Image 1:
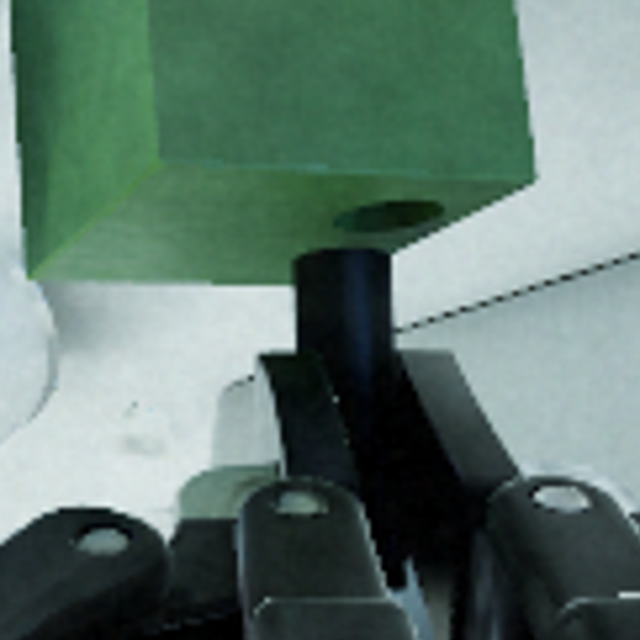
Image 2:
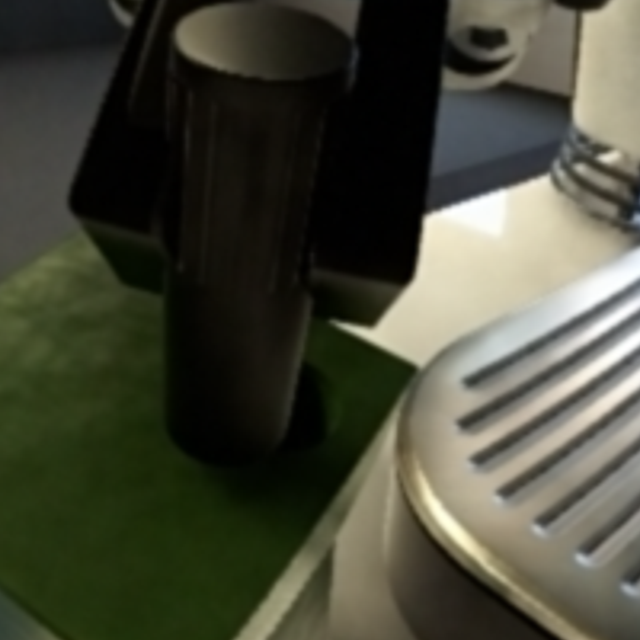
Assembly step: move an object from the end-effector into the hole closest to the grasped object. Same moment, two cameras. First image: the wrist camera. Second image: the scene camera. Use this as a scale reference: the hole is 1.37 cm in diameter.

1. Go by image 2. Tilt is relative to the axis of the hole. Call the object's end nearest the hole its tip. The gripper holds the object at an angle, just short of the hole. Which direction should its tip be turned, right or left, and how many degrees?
Left, 3 degrees
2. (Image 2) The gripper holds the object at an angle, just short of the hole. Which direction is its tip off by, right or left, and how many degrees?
Right, 3 degrees
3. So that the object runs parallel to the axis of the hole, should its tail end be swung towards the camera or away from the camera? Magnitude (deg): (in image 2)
away, 1°
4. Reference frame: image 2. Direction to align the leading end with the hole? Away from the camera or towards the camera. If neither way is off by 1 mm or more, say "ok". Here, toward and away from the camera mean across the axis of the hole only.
away
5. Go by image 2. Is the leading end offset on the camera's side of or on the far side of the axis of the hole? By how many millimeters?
camera's side, 6 mm
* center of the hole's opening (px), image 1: (388, 216)
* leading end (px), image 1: (341, 258)
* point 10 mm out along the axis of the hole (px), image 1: (396, 295)
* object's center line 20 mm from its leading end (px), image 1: (347, 413)
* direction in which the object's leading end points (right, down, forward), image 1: [-0.01, -0.99, 0.15]
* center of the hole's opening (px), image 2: (280, 401)
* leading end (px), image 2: (225, 417)
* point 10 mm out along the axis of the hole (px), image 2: (296, 343)
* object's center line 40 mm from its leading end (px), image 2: (262, 63)
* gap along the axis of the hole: 3 mm
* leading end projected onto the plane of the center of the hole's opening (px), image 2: (222, 434)
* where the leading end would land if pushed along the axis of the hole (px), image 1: (338, 234)
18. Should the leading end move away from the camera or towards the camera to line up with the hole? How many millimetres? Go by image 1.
towards, 5 mm
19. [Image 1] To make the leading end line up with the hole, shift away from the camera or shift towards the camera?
towards
